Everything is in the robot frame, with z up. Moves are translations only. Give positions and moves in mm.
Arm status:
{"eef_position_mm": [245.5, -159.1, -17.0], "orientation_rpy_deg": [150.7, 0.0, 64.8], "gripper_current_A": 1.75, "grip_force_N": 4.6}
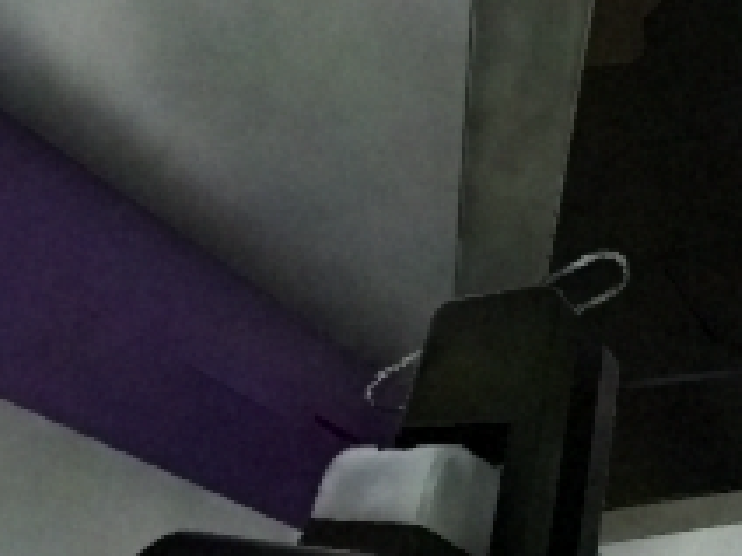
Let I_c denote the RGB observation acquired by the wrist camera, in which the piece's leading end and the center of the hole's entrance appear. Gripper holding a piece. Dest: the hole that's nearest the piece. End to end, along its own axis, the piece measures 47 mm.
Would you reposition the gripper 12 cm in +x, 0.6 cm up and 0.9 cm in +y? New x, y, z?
[365.5, -150.1, -11.0]
